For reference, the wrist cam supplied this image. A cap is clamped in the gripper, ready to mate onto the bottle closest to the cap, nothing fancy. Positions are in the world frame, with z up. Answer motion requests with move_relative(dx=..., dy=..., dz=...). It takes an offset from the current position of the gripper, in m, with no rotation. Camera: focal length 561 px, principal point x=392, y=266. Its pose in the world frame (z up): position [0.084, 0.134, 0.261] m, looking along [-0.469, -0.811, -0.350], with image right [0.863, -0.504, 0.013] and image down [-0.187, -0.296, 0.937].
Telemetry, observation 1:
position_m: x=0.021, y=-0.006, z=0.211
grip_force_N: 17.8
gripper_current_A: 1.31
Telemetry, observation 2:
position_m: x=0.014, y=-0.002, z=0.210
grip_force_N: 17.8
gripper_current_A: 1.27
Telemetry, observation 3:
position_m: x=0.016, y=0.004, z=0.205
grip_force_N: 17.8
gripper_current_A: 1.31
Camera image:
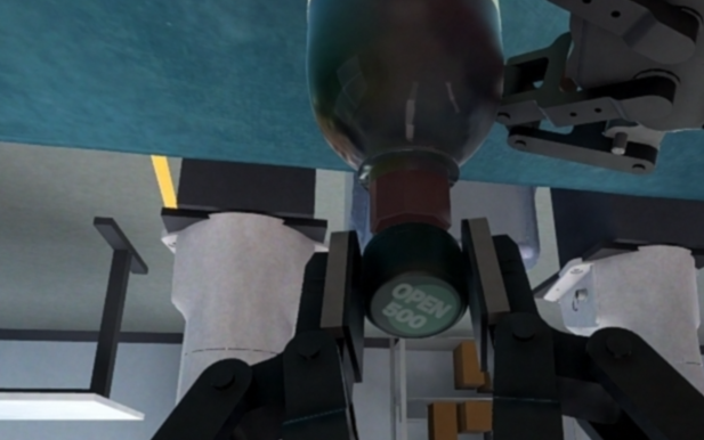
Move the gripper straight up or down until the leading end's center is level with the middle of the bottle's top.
move_relative(dx=0.000, dy=0.000, dz=-0.010)
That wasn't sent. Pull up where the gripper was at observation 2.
x=0.014, y=-0.002, z=0.210
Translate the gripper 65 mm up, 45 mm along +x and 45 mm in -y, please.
move_relative(dx=0.045, dy=-0.045, dz=0.065)
